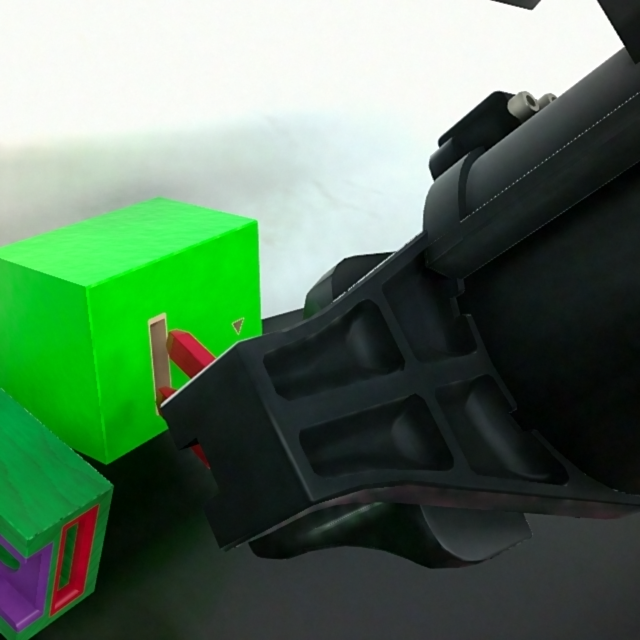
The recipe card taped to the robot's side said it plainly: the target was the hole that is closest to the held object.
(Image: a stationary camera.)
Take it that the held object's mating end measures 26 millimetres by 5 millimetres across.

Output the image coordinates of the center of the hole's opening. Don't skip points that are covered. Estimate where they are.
(161, 364)
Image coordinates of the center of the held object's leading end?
(165, 366)
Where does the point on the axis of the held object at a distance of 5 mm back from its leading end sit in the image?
(176, 376)
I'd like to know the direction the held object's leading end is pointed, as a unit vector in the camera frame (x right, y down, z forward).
[-0.65, -0.54, 0.54]
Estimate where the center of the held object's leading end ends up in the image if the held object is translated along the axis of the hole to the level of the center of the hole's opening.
(135, 354)
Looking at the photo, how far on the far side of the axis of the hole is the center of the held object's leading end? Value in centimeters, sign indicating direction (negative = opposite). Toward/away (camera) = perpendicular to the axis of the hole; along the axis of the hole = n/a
-1.10
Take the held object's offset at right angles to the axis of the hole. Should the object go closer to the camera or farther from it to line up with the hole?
Farther
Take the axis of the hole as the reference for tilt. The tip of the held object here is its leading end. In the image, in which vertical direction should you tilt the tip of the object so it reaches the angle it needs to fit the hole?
Down
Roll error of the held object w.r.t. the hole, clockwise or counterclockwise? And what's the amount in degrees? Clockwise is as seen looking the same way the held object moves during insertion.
3° clockwise
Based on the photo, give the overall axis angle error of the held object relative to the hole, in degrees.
19
